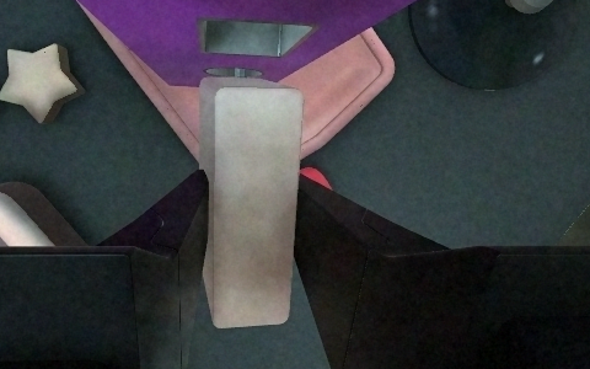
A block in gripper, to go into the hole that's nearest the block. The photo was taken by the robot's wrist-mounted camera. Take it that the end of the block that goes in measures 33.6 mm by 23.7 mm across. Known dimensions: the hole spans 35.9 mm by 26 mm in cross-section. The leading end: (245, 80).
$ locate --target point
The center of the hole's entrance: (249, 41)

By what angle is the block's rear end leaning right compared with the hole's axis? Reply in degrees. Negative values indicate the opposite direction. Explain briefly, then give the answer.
Leading end at (245, 80)
50 mm back along its center line: (239, 234)
If it were straight, that would be at (236, 250)
The difference has a component of 1.9 px right
At about 3.21 px/mm, that's 1.9 / 3.21 = 0.6 mm
Its rear end leans asin(0.6 / 50) = 1° that way, so its leading end points left
=> 1

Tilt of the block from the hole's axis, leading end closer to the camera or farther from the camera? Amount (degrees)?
closer, 12 degrees

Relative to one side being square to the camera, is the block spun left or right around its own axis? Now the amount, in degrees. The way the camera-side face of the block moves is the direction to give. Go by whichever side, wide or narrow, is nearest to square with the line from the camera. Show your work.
Across its leading end, its midline runs from (207, 80) to (282, 80)
Square to the camera, that would run from (207, 79) to (284, 81)
So it's rolled about 15° right
=> right, 15 degrees

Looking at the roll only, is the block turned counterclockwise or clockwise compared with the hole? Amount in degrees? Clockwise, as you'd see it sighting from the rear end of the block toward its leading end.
clockwise, 9 degrees

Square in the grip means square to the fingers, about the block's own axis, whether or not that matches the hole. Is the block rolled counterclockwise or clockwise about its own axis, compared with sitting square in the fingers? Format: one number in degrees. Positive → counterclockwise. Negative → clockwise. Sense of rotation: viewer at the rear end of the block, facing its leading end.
-9

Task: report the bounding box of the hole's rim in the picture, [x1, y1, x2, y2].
[203, 19, 314, 56]

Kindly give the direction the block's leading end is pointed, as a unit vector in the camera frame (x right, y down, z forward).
[0.03, -0.97, -0.24]

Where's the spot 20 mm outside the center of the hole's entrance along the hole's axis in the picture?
(246, 111)

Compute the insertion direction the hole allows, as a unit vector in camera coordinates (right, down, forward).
[0.05, -1.00, -0.03]

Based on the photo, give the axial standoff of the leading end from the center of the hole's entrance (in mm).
10.9 mm

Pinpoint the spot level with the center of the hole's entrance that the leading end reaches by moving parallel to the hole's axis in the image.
(247, 42)
